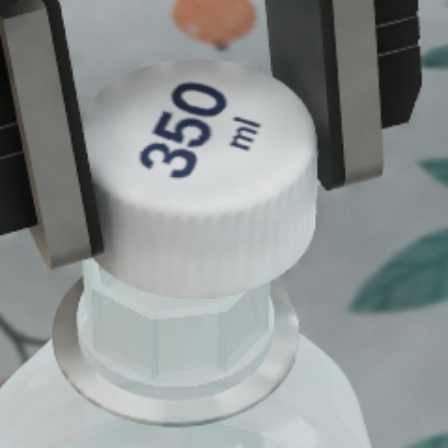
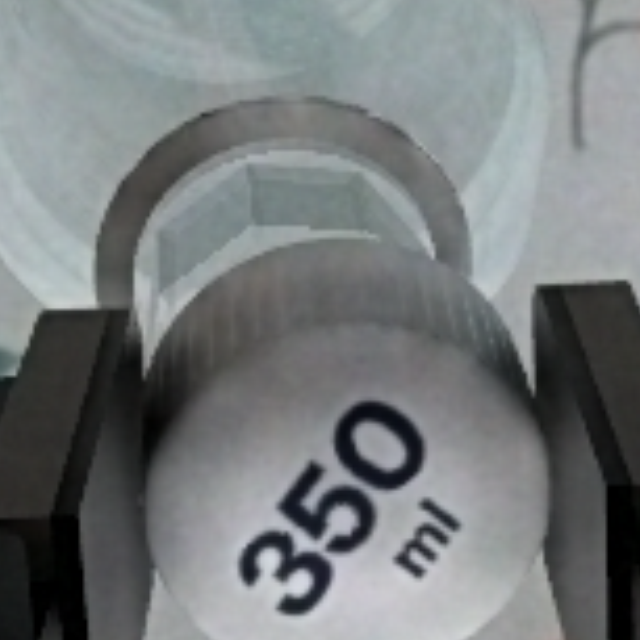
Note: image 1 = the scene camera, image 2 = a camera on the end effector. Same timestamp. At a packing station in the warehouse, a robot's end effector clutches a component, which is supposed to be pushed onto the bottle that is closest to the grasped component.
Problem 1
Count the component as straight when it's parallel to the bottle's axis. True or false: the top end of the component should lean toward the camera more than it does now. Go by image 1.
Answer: True

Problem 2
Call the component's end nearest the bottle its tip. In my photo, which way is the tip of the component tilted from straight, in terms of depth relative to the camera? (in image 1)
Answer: Toward the camera

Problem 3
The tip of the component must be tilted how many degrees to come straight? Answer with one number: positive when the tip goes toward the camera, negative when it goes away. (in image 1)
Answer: -2°

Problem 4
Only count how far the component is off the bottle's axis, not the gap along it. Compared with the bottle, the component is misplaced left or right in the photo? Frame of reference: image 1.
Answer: Right
